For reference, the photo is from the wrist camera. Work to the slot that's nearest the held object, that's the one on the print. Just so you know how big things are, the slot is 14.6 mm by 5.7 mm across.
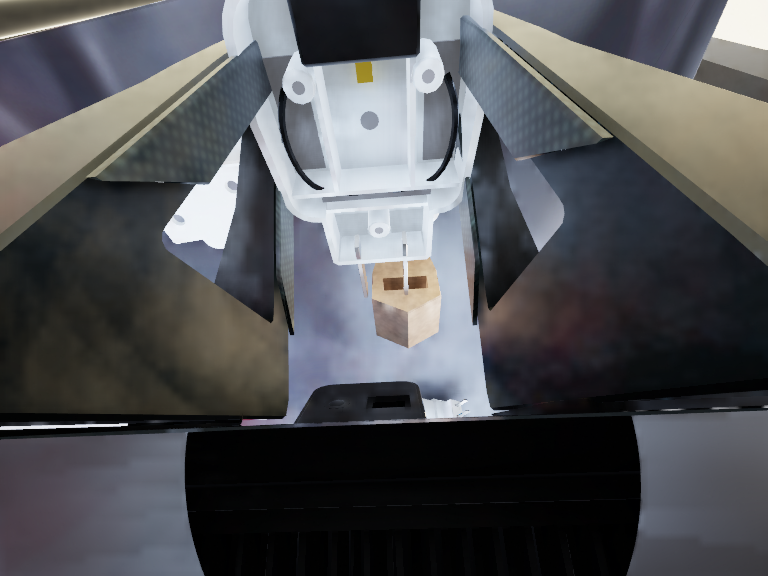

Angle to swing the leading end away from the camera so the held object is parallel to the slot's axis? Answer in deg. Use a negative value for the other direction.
-7
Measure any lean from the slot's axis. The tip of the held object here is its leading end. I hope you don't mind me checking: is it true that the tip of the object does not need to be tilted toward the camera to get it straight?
No
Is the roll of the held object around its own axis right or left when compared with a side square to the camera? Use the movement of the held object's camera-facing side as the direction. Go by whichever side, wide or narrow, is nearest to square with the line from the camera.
Left
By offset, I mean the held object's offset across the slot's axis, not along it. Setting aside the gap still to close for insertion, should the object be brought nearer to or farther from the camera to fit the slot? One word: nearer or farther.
farther
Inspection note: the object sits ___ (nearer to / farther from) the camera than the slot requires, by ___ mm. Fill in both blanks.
Nearer to, 3.8 mm
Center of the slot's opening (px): [405, 283]
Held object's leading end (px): [385, 290]
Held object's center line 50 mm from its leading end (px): [369, 136]
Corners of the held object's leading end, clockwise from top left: [364, 285], [407, 282], [408, 295], [364, 298]
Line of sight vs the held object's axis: 38°
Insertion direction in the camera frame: [0.06, 0.70, 0.71]
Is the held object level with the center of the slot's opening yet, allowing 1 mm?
Yes
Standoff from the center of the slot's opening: 1.0 mm
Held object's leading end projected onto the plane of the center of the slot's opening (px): [386, 292]
